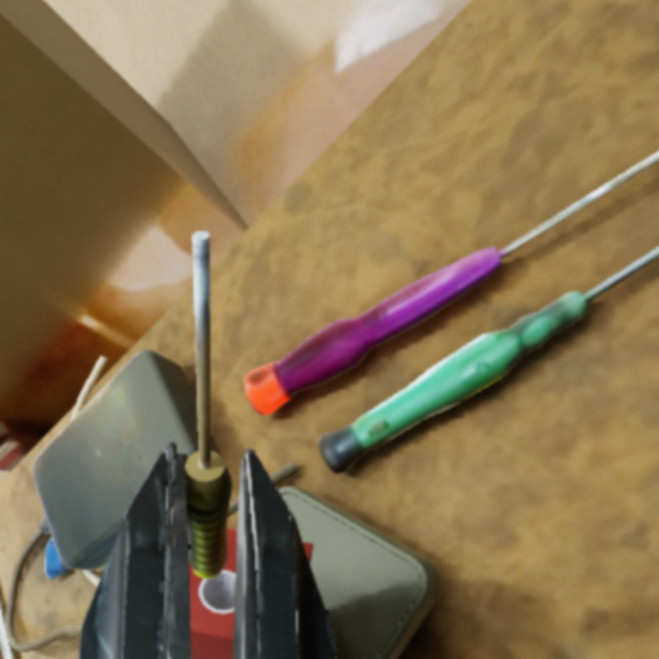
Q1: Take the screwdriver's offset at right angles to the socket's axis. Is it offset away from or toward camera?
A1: Toward
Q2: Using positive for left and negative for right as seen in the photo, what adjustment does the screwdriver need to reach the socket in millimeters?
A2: -4 mm
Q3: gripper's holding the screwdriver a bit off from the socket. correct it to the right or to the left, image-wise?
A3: to the right
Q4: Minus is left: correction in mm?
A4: 4 mm
